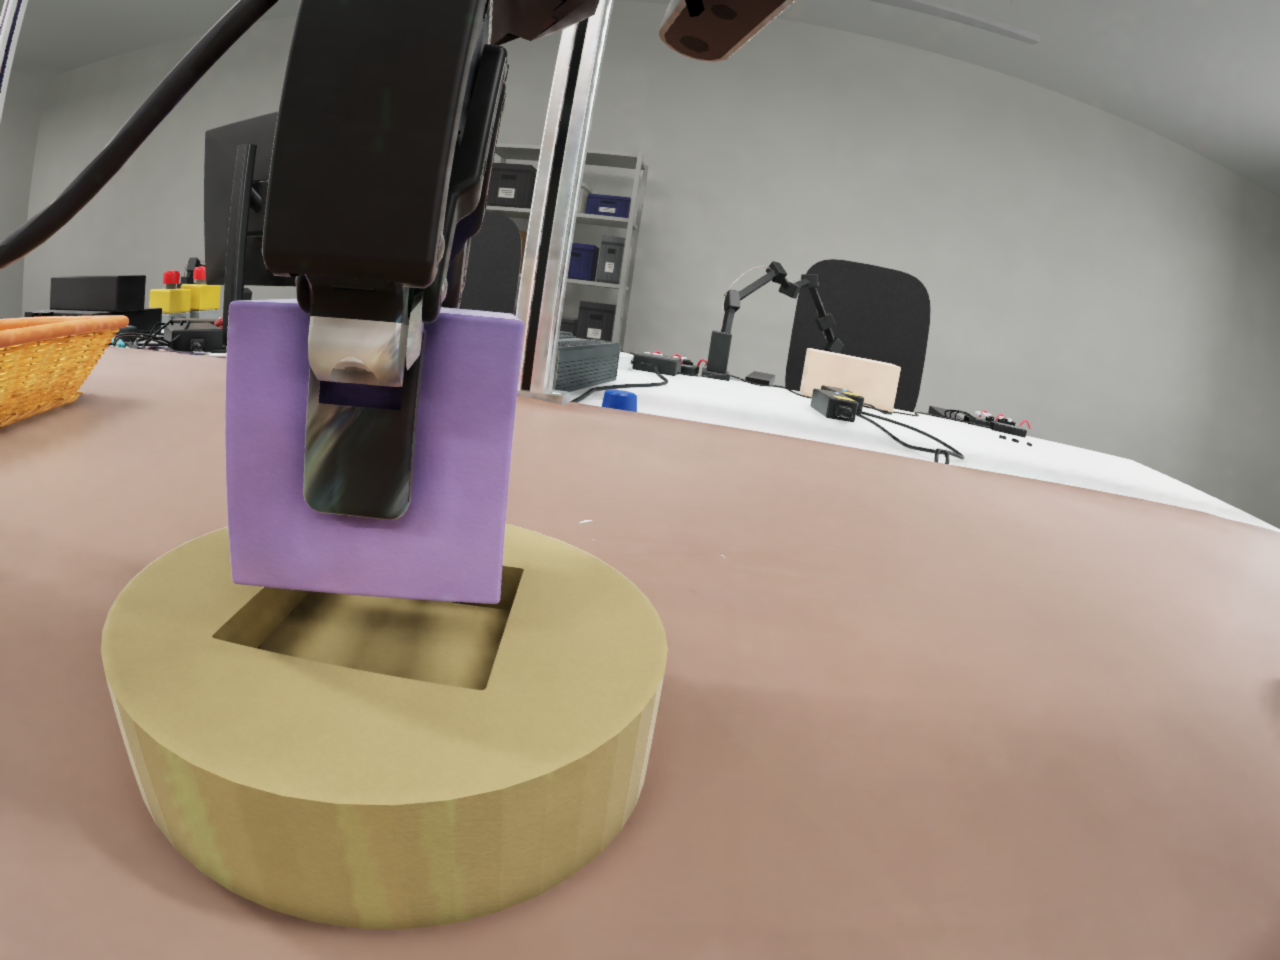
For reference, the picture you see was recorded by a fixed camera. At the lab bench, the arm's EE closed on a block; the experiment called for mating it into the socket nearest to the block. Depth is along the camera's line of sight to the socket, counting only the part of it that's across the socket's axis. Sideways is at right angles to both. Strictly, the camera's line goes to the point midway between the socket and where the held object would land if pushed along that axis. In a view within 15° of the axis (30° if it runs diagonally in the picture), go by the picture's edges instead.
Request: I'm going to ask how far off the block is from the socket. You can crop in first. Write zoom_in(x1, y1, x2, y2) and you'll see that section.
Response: zoom_in(140, 360, 700, 920)
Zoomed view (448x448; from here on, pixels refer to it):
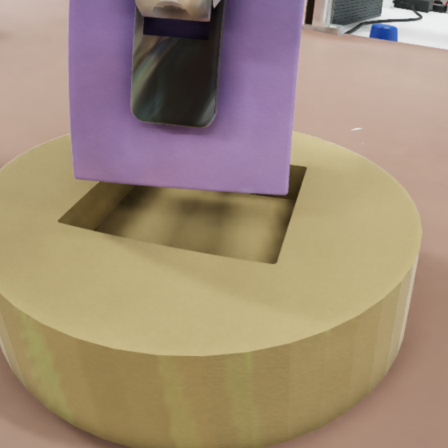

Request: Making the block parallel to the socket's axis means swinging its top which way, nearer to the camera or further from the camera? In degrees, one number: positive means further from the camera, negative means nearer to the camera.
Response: -1

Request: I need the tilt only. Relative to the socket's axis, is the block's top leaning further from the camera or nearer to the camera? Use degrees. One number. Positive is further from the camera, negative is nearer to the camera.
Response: 1

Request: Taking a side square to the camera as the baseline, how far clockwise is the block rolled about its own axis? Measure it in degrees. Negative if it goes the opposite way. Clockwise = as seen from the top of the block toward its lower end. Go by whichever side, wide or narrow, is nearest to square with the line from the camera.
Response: 8

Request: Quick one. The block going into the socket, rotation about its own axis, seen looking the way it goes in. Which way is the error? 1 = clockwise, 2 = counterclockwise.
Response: 2

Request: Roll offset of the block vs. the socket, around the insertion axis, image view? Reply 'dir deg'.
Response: ccw 11

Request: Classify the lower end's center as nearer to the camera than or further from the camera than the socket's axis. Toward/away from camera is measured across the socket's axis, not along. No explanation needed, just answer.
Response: further

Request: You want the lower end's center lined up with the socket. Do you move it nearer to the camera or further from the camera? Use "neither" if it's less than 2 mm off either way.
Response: nearer
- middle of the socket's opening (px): [194, 192]
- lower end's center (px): [192, 149]
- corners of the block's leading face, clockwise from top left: [126, 114], [284, 126], [288, 196], [72, 180]
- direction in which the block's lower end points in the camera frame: [-0.13, 0.96, 0.24]
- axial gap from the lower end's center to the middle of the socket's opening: 13 mm
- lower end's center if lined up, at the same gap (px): [193, 155]
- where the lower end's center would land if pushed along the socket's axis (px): [192, 185]
